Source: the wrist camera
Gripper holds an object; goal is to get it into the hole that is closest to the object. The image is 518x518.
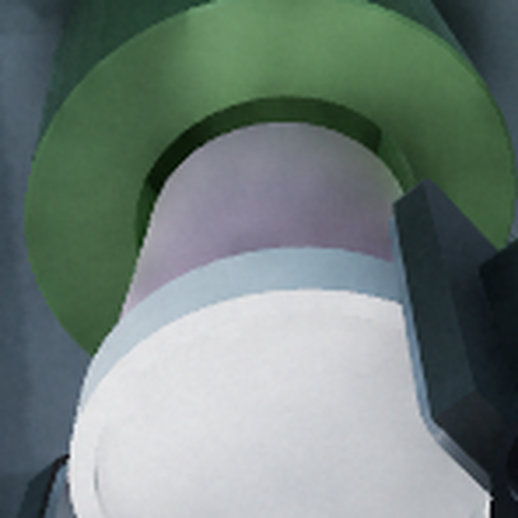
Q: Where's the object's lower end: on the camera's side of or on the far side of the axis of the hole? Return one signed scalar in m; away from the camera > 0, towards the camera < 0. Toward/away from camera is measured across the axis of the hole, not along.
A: -0.0021

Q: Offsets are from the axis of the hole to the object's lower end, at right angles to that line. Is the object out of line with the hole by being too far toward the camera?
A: Yes

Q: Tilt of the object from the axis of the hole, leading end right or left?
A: Right

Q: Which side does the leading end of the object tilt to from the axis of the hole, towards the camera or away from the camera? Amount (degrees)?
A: Away, 1°
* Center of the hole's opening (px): [278, 222]
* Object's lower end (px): [280, 236]
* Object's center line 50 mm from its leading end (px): [297, 475]
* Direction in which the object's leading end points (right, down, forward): [-0.05, -0.38, 0.93]
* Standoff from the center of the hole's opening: 0.0071 m
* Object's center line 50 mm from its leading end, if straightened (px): [328, 476]
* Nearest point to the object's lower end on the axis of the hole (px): [283, 246]
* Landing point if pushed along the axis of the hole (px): [276, 212]
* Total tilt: 5°
